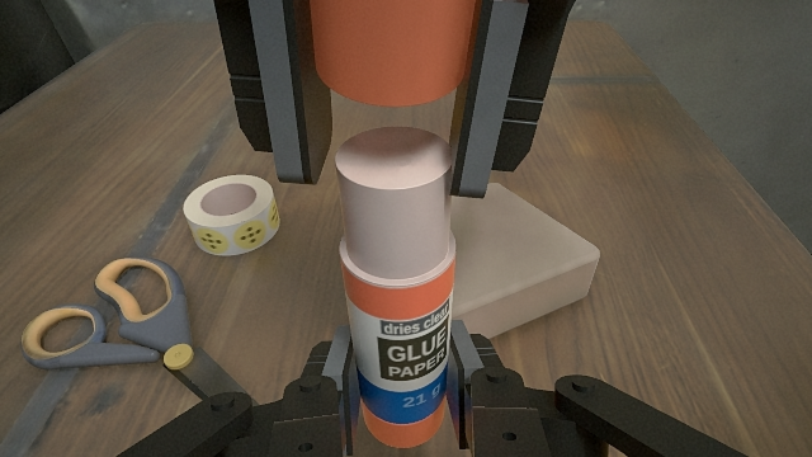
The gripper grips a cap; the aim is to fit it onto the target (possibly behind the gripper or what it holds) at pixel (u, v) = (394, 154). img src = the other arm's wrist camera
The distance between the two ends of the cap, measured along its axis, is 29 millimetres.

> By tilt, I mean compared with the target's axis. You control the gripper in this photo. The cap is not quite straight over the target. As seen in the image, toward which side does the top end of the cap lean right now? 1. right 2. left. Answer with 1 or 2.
1

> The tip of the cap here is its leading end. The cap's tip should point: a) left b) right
b

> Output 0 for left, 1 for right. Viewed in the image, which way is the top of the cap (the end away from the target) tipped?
1

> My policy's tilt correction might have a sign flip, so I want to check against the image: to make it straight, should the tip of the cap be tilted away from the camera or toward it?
The tip should be tilted toward the camera.

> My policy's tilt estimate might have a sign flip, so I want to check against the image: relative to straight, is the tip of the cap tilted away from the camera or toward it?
The tip is tilted away from the camera.

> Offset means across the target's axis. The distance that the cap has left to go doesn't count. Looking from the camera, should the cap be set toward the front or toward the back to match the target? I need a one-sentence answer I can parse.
It should be set toward the front.

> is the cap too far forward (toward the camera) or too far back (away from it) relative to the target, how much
too far back, 3.1 mm

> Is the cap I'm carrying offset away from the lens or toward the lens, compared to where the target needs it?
It's offset away from the lens.
